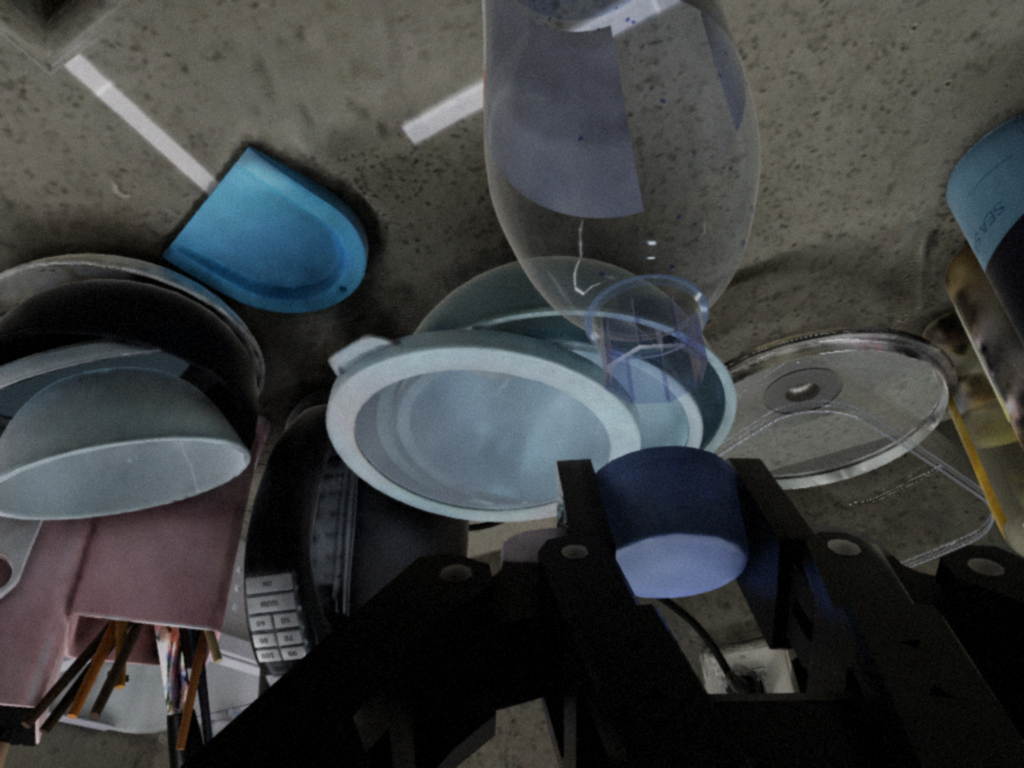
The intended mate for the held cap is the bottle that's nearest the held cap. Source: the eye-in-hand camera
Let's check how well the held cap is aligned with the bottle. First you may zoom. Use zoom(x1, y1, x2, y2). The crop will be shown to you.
zoom(480, 190, 890, 600)
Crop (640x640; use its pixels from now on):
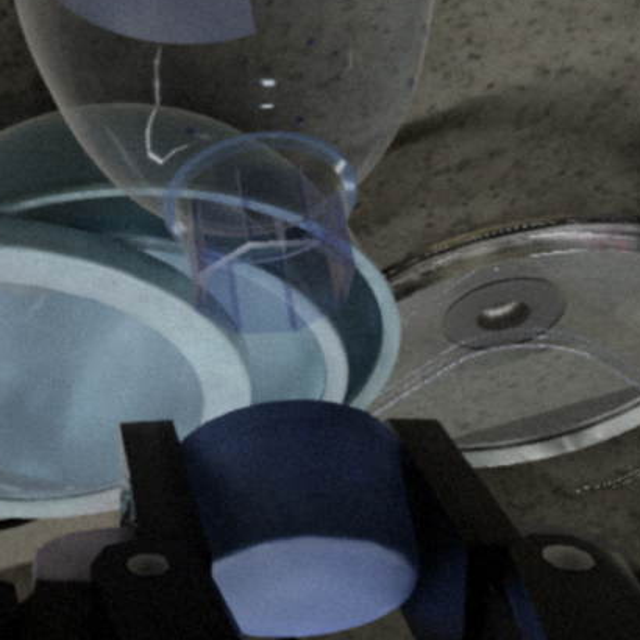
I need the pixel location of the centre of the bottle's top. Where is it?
[273, 289]
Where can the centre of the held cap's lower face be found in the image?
[282, 462]
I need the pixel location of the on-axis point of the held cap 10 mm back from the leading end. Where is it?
[291, 529]
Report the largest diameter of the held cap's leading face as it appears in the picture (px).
229 px
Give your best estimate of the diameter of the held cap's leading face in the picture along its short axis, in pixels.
118 px
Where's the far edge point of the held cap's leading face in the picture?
[291, 517]
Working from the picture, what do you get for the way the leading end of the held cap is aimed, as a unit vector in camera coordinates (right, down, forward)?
[0.00, -0.78, 0.63]
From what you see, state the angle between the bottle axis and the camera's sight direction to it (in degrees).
54°
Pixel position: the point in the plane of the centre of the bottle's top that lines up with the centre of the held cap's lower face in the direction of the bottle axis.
[254, 277]
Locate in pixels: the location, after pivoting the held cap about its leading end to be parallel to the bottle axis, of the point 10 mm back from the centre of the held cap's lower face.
[293, 531]
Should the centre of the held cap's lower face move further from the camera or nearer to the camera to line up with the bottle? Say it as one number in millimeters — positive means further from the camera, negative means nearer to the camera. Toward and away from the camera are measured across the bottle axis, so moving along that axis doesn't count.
4
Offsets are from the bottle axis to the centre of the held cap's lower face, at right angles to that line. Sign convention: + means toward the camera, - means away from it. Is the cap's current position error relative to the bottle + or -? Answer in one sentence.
The error is +.
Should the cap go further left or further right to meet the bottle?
right
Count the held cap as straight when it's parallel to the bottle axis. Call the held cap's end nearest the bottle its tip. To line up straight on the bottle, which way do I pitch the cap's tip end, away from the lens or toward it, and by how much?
Toward the lens, 3°
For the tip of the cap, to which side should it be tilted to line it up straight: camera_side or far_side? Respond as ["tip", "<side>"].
["tip", "camera_side"]
